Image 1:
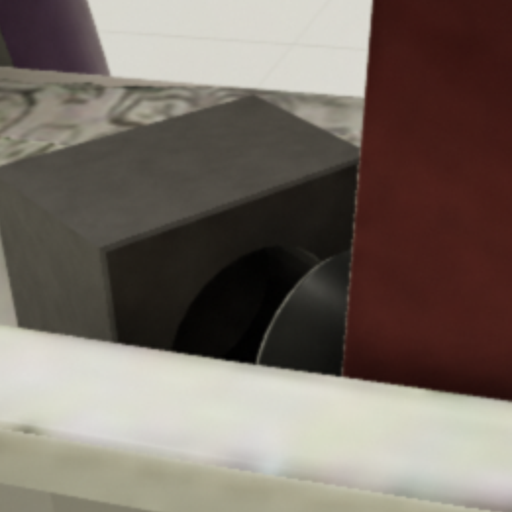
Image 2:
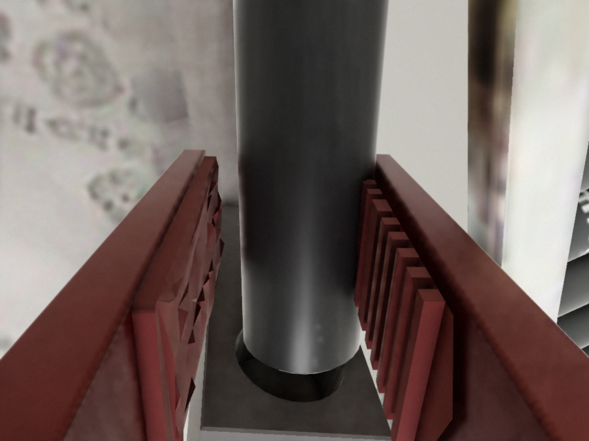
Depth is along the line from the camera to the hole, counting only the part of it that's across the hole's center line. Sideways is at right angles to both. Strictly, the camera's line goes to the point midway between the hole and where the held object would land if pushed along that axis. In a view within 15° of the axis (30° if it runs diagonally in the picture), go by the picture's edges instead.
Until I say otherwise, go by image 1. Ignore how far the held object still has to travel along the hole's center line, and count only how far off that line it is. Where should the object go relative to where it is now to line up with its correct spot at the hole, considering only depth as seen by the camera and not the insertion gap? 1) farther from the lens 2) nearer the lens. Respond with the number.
1
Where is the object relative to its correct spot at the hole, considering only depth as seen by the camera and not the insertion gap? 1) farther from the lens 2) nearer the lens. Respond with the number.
2
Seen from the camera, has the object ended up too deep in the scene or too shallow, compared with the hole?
Too shallow
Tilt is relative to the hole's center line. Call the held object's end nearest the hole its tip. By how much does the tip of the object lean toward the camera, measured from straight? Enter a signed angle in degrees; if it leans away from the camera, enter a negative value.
15°
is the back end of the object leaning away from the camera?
yes
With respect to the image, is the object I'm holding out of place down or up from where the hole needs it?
up
